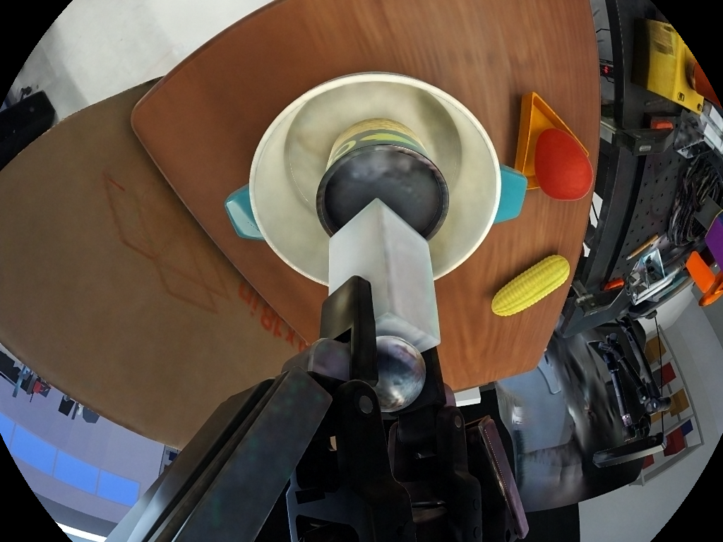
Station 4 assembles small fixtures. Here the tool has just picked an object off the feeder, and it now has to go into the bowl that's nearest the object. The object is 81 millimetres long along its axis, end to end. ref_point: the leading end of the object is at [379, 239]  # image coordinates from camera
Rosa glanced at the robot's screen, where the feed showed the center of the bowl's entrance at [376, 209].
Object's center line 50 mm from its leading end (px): [384, 328]
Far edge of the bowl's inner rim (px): [382, 291]
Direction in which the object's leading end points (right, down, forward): [0.01, -0.72, 0.69]
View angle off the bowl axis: 33°
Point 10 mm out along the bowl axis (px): [377, 221]
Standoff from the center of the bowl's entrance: 6.9 mm
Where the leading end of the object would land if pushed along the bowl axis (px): [378, 231]
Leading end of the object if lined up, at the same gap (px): [377, 217]

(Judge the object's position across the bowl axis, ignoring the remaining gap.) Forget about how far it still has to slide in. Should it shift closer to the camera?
Yes

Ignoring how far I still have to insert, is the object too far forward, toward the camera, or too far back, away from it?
It's too far back.

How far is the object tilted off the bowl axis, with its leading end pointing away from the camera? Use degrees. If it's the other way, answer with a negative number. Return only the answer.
-1

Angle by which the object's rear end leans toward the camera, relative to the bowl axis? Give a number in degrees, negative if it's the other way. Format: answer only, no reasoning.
-1
